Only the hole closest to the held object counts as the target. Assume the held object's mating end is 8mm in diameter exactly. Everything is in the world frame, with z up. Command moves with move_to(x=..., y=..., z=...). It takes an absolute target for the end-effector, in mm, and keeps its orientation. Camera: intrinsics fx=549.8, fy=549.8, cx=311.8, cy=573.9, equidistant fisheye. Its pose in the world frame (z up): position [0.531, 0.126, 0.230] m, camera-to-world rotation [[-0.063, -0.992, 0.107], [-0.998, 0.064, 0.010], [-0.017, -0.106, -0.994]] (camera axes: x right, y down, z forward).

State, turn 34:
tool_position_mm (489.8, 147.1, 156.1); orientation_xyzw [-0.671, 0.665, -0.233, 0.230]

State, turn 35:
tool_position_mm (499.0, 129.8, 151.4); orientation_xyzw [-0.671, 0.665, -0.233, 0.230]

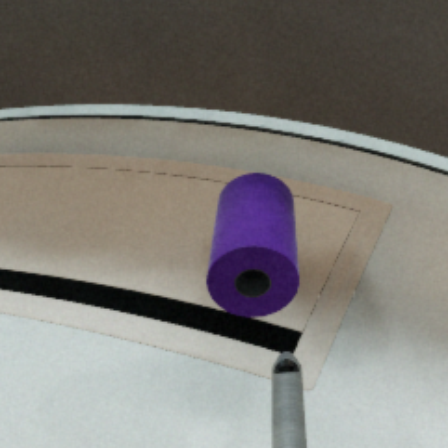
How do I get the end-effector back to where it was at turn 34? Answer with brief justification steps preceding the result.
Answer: Now at (499.0, 129.8, 151.4)
Move by (-9.2, 17.3, 4.7)
x: 499.0 - 9.2 = 489.8
y: 129.8 + 17.3 = 147.1
z: 151.4 + 4.7 = 156.1
=> move_to(x=489.8, y=147.1, z=156.1)

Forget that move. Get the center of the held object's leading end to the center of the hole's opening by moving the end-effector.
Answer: move_to(x=532.5, y=139.4, z=142.8)

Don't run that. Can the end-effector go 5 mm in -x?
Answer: move_to(x=494.0, y=129.8, z=151.4)
